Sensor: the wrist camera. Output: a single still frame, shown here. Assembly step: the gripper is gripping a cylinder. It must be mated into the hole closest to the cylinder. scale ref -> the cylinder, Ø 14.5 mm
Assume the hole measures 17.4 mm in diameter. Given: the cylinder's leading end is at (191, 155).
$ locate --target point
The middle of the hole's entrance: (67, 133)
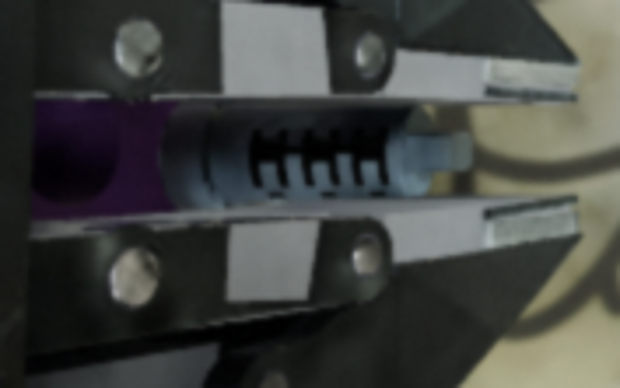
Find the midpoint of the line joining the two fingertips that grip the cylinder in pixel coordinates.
(462, 151)
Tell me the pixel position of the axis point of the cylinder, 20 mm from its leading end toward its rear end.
(367, 152)
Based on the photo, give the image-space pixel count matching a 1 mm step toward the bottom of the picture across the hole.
8.4
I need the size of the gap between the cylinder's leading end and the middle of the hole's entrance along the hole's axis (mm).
11.3
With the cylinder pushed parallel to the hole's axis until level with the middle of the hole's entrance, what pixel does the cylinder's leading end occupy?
(94, 166)
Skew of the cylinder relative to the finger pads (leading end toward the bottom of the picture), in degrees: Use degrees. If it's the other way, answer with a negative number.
0
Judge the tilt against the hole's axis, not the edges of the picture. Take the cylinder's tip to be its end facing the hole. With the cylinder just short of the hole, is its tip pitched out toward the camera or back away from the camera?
Out toward the camera
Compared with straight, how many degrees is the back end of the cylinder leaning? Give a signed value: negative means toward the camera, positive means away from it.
+5°
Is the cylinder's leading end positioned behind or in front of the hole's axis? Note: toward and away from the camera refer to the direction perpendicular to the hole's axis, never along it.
behind
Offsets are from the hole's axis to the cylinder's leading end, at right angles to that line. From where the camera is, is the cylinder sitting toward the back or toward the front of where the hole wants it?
back
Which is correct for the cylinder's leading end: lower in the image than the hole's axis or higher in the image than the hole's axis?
lower
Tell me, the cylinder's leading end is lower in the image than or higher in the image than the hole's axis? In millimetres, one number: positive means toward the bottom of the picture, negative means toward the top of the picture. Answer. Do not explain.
+4.4
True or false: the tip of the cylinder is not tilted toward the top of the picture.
False
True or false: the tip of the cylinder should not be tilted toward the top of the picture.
True
